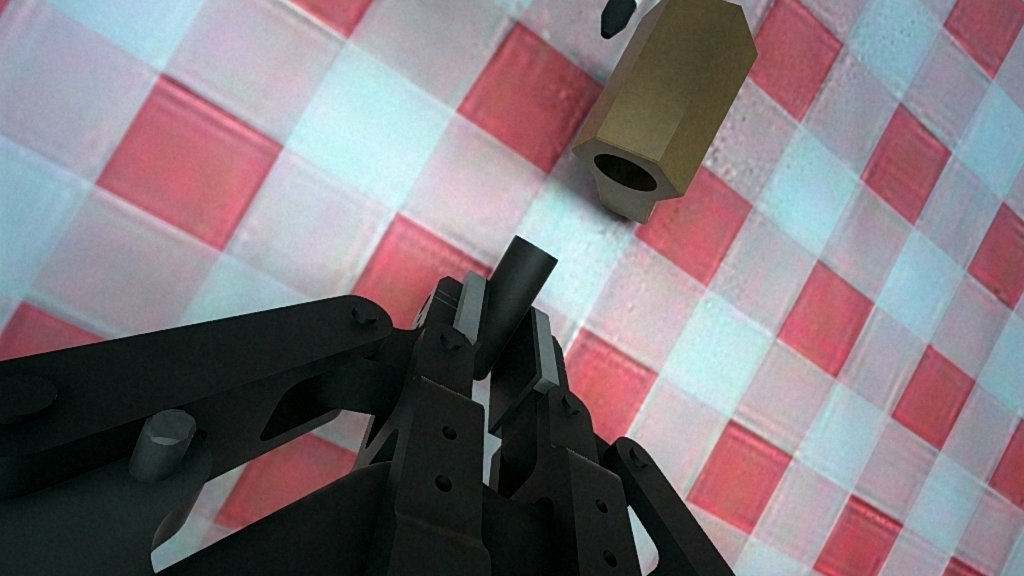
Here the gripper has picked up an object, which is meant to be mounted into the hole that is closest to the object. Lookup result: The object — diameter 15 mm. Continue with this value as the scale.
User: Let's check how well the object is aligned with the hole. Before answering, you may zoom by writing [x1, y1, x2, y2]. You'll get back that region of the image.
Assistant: [420, 10, 820, 410]
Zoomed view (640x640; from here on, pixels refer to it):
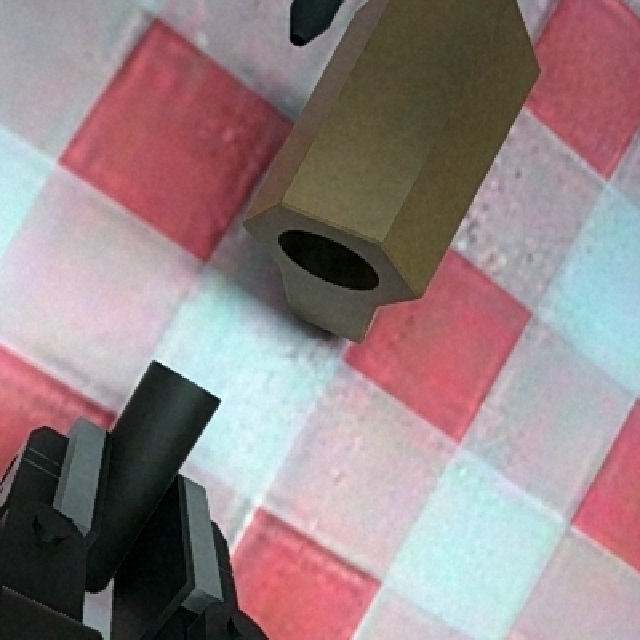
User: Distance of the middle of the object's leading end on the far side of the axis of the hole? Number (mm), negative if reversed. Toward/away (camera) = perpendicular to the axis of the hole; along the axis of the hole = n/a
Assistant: -1.1
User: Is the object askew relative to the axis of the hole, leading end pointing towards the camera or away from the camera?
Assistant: Towards
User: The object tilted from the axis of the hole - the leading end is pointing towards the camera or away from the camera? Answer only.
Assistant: Towards
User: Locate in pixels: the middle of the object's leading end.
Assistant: [187, 379]
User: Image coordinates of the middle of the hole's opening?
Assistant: [327, 261]
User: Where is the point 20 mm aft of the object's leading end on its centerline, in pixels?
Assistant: [132, 472]
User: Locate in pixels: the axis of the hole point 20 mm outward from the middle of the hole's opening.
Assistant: [277, 355]
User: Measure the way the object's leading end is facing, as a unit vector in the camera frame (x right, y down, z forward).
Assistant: [0.51, -0.86, -0.07]
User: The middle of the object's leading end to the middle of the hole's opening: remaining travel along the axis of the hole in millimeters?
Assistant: 32.0 mm
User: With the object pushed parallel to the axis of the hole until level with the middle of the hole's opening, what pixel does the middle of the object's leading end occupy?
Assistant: [268, 228]
